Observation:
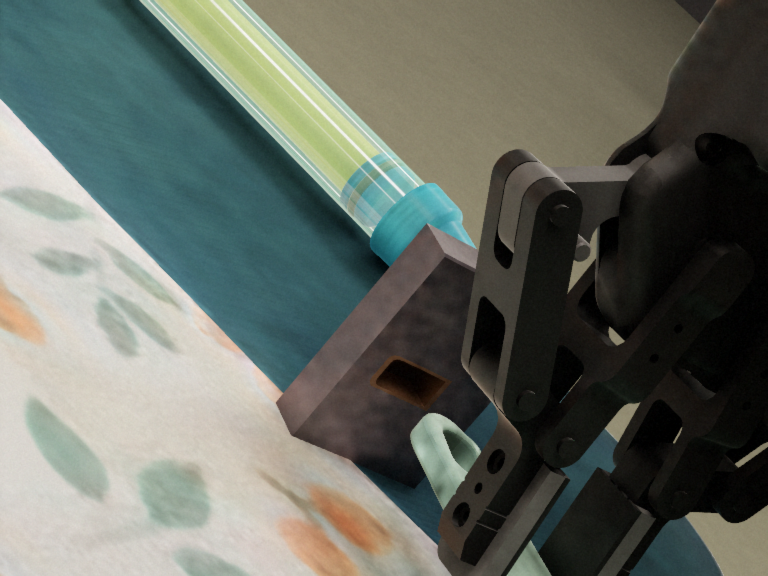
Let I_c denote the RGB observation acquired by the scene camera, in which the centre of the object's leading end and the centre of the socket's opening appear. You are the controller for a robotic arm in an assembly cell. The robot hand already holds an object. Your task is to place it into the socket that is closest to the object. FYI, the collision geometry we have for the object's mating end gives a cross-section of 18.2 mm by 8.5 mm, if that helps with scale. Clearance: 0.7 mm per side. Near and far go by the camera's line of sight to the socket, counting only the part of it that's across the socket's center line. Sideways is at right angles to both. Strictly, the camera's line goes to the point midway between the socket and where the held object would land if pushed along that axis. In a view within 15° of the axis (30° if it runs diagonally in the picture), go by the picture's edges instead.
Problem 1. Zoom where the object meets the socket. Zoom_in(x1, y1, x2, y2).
zoom_in(340, 340, 530, 530)
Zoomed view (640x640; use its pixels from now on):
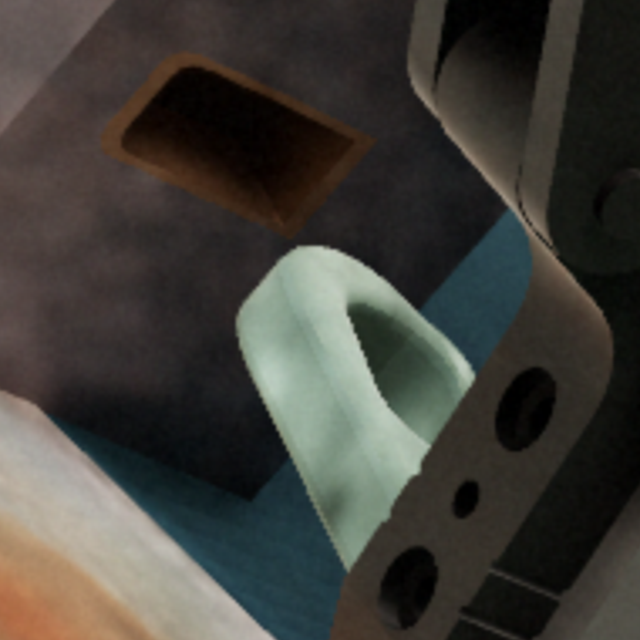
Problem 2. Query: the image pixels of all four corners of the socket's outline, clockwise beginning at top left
(186, 58), (357, 139), (283, 225), (111, 145)
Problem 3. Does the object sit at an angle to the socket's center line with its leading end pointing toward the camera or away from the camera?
Away
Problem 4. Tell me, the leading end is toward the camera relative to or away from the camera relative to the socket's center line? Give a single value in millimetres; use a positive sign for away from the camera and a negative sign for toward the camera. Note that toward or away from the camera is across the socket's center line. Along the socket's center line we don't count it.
0.4
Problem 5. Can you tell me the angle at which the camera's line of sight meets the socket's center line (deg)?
44
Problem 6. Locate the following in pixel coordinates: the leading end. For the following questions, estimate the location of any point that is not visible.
(308, 283)
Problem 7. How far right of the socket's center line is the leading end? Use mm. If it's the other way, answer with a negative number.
-0.2
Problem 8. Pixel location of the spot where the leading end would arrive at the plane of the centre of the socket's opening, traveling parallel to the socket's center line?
(235, 146)
